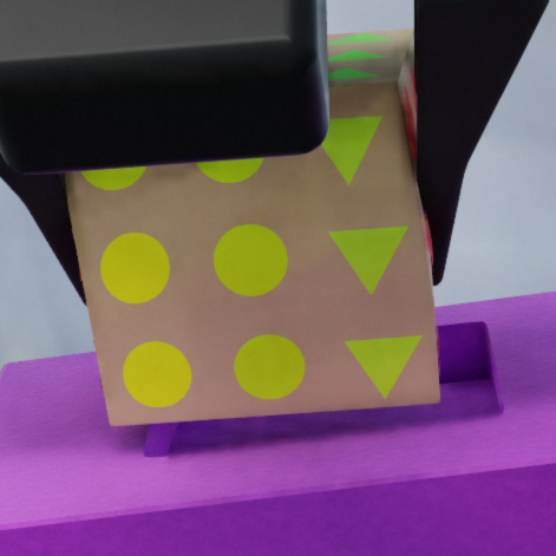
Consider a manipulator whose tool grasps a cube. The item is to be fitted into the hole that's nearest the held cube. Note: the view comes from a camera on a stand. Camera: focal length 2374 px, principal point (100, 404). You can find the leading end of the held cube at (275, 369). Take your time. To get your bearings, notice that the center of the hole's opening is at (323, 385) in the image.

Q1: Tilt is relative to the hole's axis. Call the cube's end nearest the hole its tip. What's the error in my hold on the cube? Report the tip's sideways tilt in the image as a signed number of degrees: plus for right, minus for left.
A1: -3°

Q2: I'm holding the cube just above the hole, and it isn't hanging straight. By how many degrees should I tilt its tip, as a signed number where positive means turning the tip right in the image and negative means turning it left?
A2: 3°

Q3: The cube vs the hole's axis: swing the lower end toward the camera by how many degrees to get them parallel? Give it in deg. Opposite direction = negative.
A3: 1

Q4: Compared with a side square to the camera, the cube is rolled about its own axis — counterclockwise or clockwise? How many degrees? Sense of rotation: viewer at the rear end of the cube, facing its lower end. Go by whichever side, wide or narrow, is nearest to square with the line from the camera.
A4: Clockwise, 2°
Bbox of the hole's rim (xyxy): [140, 319, 507, 460]
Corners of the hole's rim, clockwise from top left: (166, 360), (485, 319), (507, 415), (140, 460)
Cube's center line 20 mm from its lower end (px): (266, 262)
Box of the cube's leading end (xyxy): [106, 316, 440, 428]
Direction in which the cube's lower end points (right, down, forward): [0.10, 0.95, 0.29]
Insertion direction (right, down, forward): [0.16, 0.95, 0.27]
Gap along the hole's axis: 4.1 mm
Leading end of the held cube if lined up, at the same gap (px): (320, 364)
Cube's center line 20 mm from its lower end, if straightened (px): (260, 263)
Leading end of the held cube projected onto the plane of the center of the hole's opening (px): (278, 390)
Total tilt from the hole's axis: 3°
